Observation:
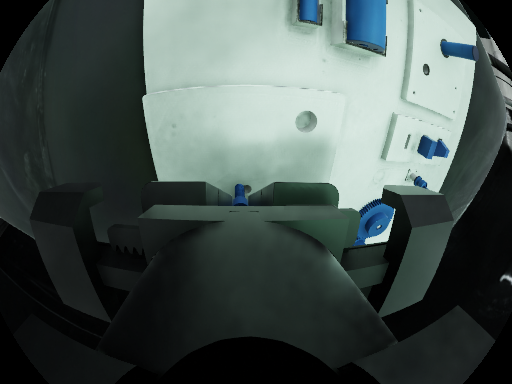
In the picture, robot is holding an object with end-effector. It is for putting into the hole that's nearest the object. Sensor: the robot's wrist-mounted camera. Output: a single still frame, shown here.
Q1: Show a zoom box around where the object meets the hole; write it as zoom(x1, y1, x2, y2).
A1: zoom(180, 150, 280, 250)
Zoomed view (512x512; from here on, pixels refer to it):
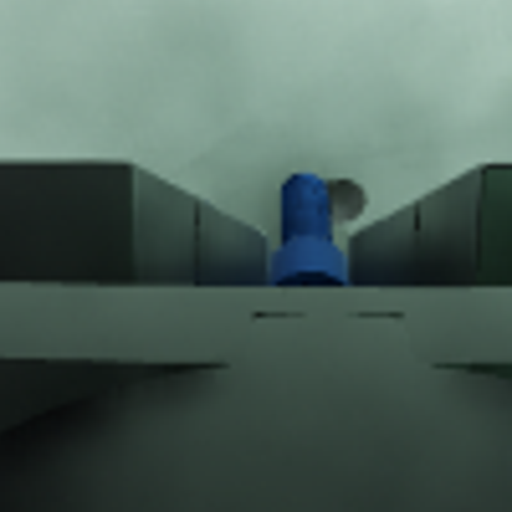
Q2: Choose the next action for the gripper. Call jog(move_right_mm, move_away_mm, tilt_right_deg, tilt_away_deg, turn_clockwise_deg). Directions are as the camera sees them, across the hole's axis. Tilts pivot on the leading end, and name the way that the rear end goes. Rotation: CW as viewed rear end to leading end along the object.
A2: jog(5.6, 3.3, 0, -1, 0)
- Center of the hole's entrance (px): x=339, y=202
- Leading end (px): x=304, y=192
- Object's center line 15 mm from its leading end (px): x=306, y=249
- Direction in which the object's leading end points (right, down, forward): [-0.09, -0.58, 0.81]
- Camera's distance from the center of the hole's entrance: 16.5 cm
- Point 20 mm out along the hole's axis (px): x=346, y=277
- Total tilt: 1°
